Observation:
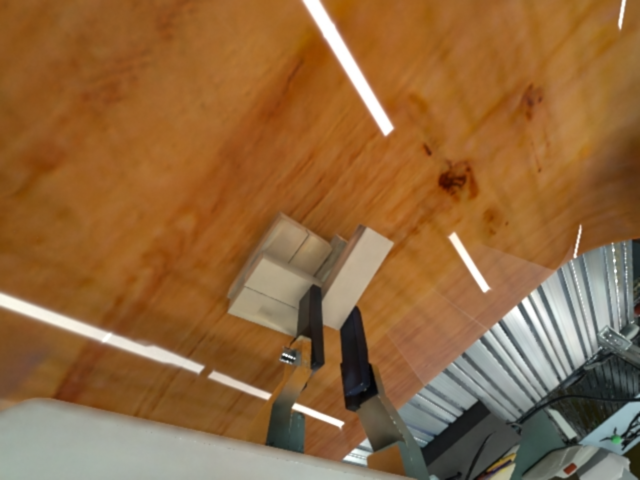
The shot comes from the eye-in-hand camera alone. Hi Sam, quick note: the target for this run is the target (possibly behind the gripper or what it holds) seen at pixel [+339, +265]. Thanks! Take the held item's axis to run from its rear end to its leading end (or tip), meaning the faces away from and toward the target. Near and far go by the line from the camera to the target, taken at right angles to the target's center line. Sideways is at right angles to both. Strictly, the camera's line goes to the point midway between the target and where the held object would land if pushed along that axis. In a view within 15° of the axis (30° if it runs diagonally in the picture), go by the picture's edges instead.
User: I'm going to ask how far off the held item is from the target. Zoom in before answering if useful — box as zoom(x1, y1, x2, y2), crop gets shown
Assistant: zoom(280, 210, 410, 340)
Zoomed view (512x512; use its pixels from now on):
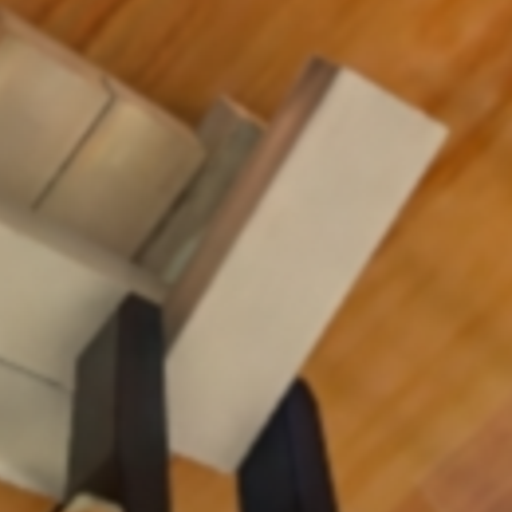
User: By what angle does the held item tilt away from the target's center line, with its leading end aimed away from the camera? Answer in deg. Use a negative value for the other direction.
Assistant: +8
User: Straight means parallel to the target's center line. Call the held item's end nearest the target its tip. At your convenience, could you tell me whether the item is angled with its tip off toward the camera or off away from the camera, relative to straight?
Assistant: Away
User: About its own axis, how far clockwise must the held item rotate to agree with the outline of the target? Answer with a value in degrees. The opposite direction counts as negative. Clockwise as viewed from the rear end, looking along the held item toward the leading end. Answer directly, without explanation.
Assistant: +3
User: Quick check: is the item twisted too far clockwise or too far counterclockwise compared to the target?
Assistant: counterclockwise
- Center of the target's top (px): (233, 217)
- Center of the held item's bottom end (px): (259, 249)
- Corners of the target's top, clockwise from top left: (243, 114), (328, 166), (224, 310), (135, 268)
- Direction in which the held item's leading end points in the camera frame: [-0.18, -0.24, 0.95]
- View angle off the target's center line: 34°
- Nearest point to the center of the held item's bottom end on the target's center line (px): (263, 257)
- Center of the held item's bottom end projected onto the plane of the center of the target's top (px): (229, 209)
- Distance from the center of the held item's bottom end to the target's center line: 2.2 mm
